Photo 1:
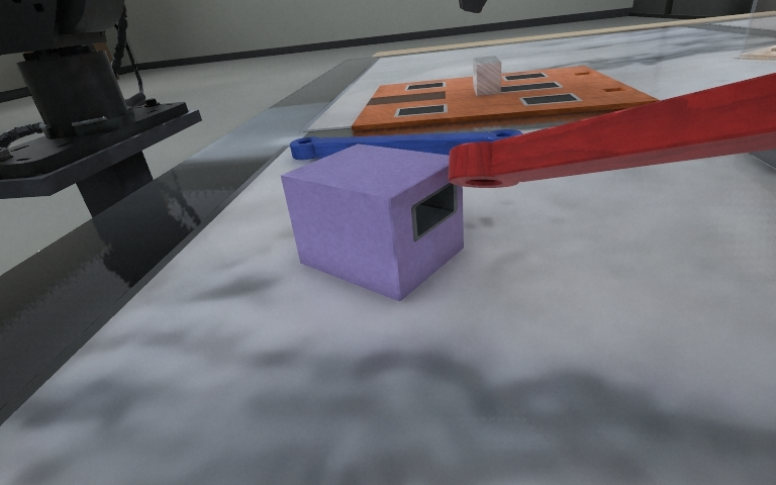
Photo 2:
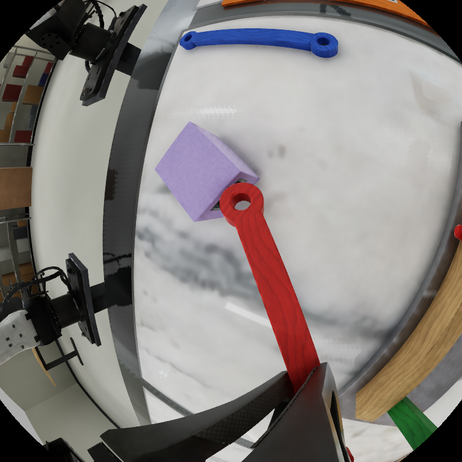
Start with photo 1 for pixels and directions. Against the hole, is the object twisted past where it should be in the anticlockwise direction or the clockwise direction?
clockwise
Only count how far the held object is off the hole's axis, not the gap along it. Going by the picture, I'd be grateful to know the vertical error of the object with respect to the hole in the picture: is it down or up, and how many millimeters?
Up, 13.8 mm
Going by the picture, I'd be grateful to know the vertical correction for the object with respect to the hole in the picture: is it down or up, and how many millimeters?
Down, 13.8 mm
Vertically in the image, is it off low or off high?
High
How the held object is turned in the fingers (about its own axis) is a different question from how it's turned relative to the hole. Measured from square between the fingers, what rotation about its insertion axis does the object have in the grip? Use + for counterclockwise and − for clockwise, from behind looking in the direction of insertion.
-25.6°
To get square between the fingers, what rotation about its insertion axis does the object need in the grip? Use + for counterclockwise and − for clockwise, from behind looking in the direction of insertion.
25.6°
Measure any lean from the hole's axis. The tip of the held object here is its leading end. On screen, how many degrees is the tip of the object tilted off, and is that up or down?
12.0°, down
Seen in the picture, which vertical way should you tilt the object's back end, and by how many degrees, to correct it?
Down, 12.0°
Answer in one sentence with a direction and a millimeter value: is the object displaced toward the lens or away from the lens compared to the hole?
It is displaced 3.3 mm away from the lens.
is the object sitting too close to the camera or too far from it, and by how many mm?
too far from the camera, 3.3 mm
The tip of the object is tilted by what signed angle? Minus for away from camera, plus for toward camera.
-19.1°
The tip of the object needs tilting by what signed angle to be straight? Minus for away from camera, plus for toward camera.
+19.1°
